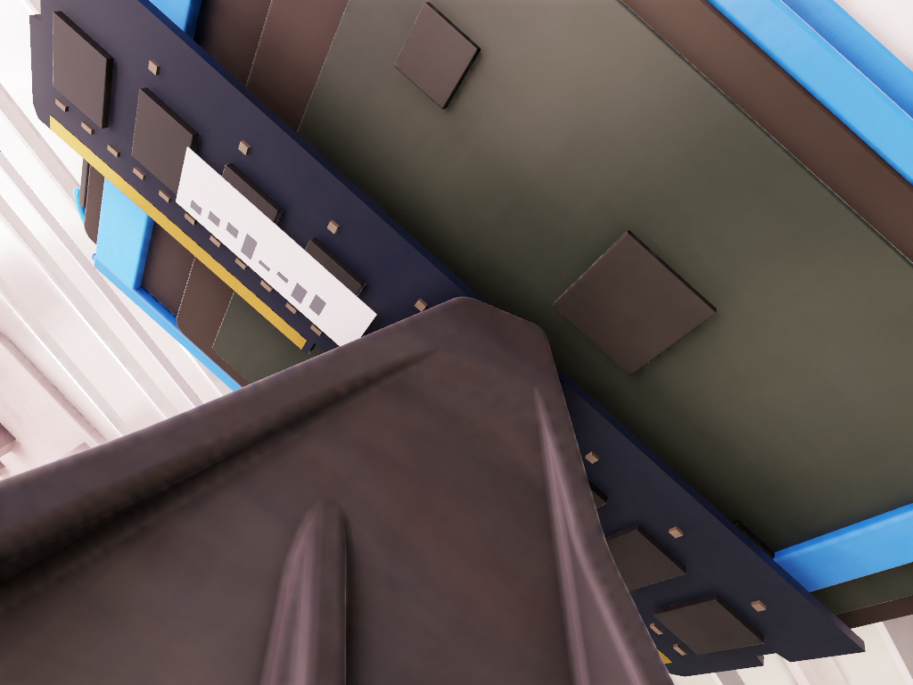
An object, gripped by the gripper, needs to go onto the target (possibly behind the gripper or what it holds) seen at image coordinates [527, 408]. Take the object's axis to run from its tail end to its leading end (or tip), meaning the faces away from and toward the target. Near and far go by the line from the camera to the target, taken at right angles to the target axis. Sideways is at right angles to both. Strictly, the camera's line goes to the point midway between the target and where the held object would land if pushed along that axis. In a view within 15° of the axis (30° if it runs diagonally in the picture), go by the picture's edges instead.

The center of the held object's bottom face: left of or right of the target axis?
left

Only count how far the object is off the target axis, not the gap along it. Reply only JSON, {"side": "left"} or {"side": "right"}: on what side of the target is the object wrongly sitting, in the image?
{"side": "left"}

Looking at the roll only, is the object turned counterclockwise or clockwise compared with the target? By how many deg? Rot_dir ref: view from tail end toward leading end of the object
clockwise, 1°

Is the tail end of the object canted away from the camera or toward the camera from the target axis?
away

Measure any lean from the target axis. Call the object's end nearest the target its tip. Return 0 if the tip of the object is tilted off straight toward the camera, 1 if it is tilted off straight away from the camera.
0

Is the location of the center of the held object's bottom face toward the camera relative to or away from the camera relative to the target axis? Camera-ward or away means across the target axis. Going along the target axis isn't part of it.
toward

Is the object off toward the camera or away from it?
toward

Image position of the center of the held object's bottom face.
(413, 344)

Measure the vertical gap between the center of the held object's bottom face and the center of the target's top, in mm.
6.8 mm

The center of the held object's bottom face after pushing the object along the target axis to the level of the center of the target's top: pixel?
(435, 322)

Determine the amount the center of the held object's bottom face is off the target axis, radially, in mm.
18.9 mm
